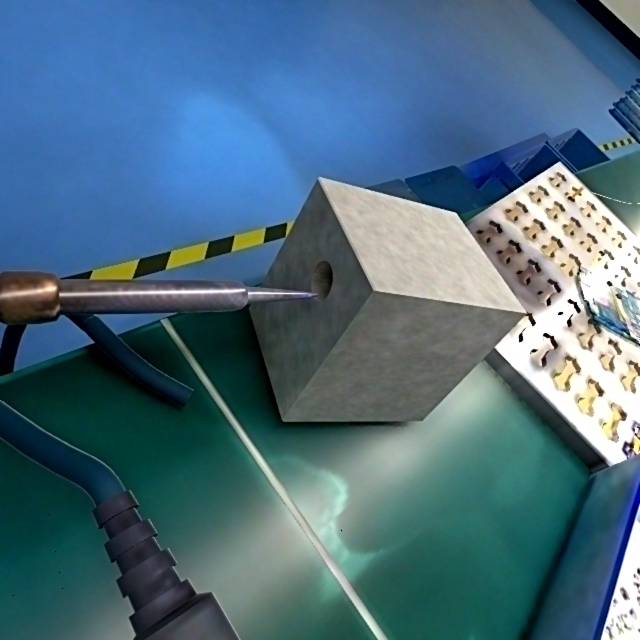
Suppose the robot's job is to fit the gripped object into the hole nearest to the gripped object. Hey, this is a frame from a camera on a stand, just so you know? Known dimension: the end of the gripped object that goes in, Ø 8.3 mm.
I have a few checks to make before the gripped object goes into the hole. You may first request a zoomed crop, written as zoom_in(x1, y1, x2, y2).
zoom_in(250, 240, 390, 380)
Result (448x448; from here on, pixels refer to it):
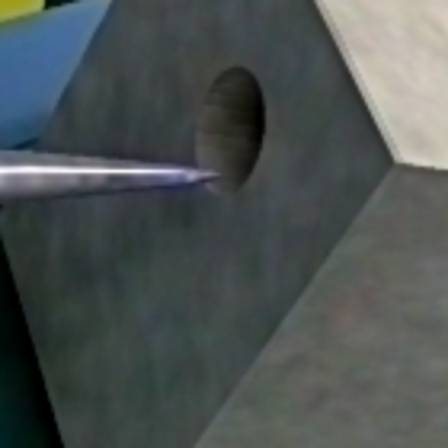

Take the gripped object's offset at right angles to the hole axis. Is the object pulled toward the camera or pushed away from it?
pulled

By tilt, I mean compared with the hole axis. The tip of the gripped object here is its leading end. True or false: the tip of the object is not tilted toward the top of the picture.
False

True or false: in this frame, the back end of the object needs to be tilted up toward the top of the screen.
True

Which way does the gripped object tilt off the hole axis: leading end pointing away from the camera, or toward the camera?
Toward

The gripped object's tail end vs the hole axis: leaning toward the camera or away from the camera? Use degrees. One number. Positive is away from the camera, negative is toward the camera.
8
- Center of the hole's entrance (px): [229, 131]
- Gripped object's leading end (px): [219, 175]
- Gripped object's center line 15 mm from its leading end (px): [54, 177]
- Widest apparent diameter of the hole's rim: 131 px
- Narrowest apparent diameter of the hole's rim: 67 px
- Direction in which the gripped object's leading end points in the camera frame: [0.93, -0.03, 0.38]
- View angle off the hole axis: 59°
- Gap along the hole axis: 2 mm
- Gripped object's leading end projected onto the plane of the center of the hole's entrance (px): [237, 178]
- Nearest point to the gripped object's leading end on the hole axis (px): [211, 128]
